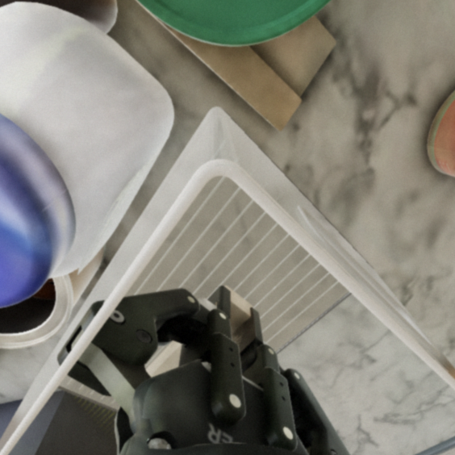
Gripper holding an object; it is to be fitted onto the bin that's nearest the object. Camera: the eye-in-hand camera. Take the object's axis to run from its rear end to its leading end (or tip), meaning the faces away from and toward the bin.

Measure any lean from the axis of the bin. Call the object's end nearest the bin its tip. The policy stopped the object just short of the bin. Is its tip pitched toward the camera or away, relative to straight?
Its tip is pitched away from the camera.
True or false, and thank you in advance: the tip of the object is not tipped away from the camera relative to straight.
False
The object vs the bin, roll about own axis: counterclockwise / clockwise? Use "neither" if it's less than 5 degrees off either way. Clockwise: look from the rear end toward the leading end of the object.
neither
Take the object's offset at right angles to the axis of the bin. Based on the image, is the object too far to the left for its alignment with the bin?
No
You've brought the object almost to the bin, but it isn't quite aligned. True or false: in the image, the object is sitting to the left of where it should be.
False
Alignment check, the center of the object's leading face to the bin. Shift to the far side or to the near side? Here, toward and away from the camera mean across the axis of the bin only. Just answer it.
far side
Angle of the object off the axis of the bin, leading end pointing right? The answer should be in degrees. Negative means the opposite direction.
3
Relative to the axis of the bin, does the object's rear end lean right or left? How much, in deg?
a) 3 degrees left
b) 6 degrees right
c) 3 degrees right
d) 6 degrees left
a
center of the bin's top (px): (188, 330)
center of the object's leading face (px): (195, 339)
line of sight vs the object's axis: 36 degrees
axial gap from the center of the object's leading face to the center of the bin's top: 19 mm
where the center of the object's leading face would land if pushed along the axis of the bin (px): (196, 323)
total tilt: 5 degrees
